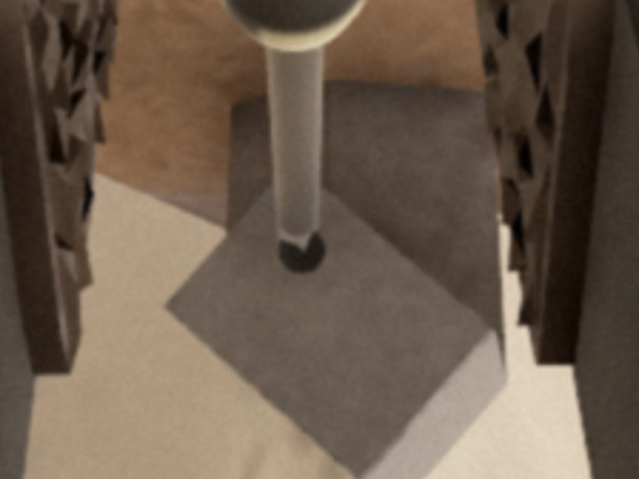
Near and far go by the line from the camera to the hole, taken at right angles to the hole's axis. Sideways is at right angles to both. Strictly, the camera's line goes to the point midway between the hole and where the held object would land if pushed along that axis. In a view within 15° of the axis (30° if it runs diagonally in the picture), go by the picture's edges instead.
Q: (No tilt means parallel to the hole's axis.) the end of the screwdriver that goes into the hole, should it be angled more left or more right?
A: right
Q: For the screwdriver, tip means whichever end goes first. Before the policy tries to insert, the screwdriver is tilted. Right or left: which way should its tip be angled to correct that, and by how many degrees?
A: Right, 6.8 degrees
